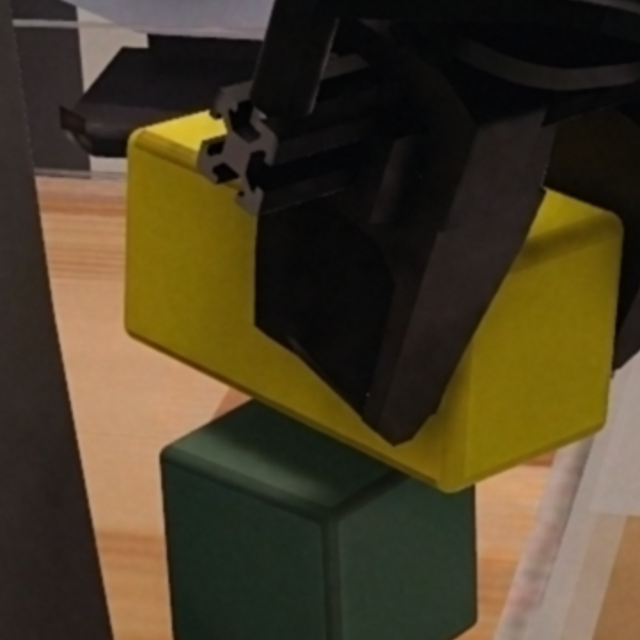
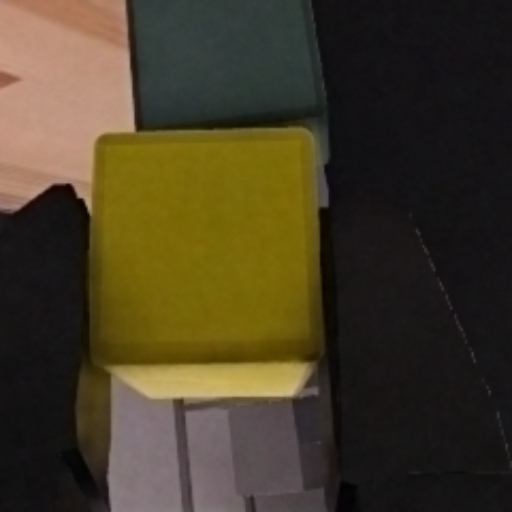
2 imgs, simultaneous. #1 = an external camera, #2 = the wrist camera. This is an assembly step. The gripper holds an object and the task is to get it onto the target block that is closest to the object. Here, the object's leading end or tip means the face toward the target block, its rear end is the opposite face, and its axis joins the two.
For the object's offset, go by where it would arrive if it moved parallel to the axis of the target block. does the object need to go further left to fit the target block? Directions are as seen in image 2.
no
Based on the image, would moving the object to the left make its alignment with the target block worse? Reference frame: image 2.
Yes
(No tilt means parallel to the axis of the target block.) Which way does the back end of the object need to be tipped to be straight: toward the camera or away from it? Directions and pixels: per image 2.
The back end needs to be tipped away from the camera.
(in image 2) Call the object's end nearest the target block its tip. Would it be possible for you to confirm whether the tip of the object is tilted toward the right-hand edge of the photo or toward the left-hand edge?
It is tilted toward the right-hand edge.
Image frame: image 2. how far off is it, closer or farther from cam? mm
closer, 2 mm
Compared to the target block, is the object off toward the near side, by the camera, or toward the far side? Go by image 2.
Toward the near side, 2 mm.
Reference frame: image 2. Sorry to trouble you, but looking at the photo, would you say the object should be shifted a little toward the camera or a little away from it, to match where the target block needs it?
away
